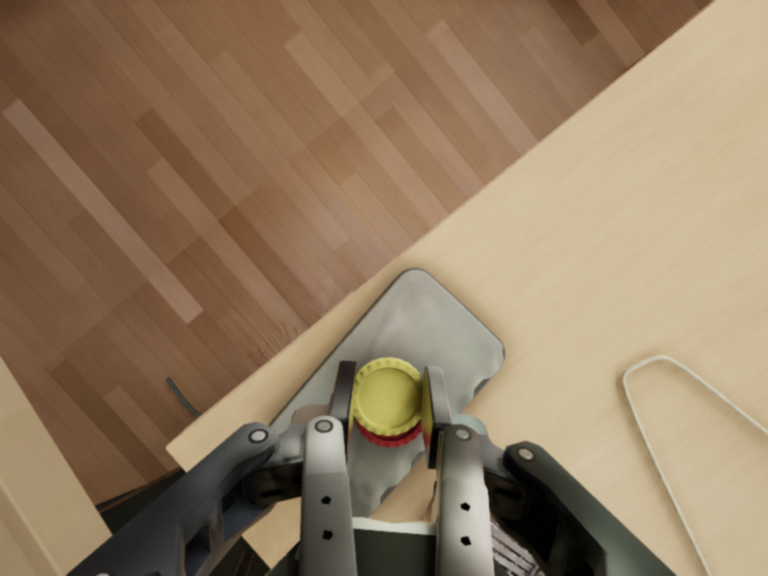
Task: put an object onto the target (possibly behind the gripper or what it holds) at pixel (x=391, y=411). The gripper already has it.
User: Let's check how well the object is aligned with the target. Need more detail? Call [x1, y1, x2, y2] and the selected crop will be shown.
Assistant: [270, 320, 480, 530]
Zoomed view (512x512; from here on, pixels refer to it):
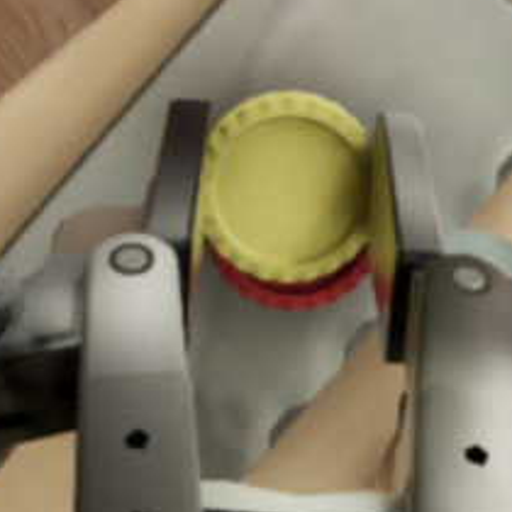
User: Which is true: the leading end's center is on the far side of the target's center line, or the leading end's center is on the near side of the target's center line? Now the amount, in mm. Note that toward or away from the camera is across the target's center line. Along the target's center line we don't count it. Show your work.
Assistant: Leading end at (287, 180), target at (295, 223)
Gap along the axis ≈ 0.3 mm
Pushed straight on, it lands at (287, 179)
Its miss has a component of 44.3 px to the near side
Scale that way ≈ 5.62 px/mm
Offset = 44.3 / 5.62 = 7.9 mm
So: 7.9 mm to the near side
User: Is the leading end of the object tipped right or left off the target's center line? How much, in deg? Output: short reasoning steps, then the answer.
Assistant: Leading end at (287, 180)
10 mm back along its center line: (289, 199)
If it were straight, that would be at (290, 199)
The difference has a component of 0.5 px left
At about 6.08 px/mm, that's 0.5 / 6.08 = 0.1 mm
Its rear end leans asin(0.1 / 10) = 1° that way, so its leading end points right
So: 1° right
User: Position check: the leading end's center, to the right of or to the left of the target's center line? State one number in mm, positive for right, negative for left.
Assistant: -0.4
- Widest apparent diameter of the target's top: 183 px
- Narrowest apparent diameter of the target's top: 178 px
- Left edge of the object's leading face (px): (196, 191)
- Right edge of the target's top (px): (386, 212)
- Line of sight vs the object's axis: 18°
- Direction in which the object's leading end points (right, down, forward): [-0.02, -0.07, 1.00]
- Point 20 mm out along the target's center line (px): (300, 268)
